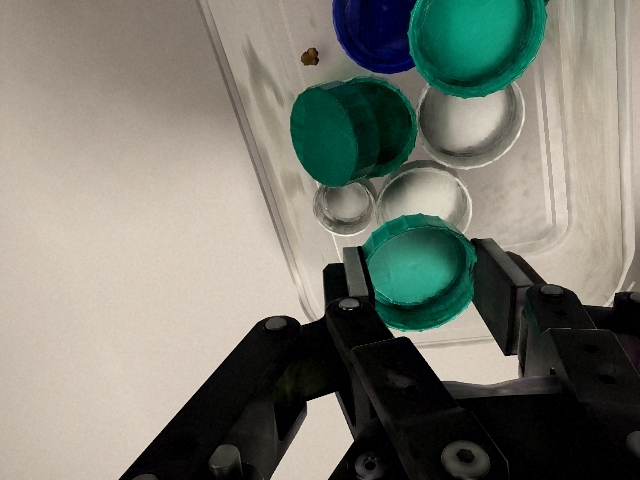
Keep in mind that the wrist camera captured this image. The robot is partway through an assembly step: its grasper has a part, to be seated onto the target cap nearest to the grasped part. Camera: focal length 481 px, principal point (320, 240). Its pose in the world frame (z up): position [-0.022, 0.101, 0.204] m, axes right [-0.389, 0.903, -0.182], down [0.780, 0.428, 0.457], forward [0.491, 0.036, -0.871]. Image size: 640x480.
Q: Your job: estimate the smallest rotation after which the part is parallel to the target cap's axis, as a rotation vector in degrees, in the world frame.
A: [10, 6, 0]
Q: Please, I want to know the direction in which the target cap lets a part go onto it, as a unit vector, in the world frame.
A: [0.00, 0.00, -1.00]
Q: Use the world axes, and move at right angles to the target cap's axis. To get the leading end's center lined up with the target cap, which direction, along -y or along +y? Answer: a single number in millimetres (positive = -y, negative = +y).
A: -2.3
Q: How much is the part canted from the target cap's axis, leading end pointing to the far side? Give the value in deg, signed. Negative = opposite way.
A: 0.1
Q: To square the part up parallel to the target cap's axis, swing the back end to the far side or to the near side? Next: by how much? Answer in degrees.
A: 0.1° to the far side
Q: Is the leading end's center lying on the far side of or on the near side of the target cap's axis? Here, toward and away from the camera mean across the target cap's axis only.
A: Far side
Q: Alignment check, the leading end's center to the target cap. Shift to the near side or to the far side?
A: Near side
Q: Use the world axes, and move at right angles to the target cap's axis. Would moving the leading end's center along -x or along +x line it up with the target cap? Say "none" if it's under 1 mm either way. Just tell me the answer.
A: -x
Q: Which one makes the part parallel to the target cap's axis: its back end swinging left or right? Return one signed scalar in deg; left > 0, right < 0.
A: 11.7
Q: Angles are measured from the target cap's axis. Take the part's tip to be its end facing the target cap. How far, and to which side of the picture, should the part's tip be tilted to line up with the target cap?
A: 11.7° to the right
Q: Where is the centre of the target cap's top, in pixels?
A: (423, 212)
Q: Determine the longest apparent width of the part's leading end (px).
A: 115
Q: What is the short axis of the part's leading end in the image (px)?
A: 97
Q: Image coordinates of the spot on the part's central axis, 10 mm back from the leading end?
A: (418, 278)
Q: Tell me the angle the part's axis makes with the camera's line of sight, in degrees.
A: 31.7
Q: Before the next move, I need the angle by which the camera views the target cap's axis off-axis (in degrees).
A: 24.0
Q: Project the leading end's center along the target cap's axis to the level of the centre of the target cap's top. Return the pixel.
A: (413, 216)
